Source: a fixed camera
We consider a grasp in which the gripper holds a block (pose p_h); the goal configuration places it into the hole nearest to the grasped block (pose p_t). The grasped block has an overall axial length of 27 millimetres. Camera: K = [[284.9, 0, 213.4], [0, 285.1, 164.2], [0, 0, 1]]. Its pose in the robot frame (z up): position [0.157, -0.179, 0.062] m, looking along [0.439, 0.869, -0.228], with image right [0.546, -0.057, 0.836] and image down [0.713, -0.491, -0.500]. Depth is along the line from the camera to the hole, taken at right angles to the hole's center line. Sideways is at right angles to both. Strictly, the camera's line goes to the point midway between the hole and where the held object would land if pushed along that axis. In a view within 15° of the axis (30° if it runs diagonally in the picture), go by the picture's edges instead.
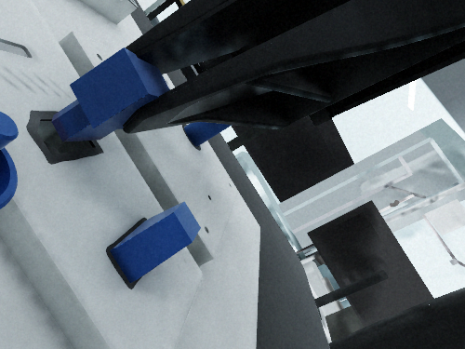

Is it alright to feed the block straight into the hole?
Not yet. Swing the block's tail end 2.9° toward the top of the picture, pivoting on its leading end. Shift the block 0.0031 m to the near side. Then push it straight in.

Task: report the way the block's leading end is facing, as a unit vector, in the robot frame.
[-0.05, 0.01, -1.00]

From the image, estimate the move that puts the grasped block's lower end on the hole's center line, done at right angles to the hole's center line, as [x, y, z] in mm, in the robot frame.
[-0.4, -3.1, 0.0]
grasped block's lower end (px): (76, 128)
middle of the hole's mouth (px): (66, 135)
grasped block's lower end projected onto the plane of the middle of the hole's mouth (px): (72, 131)
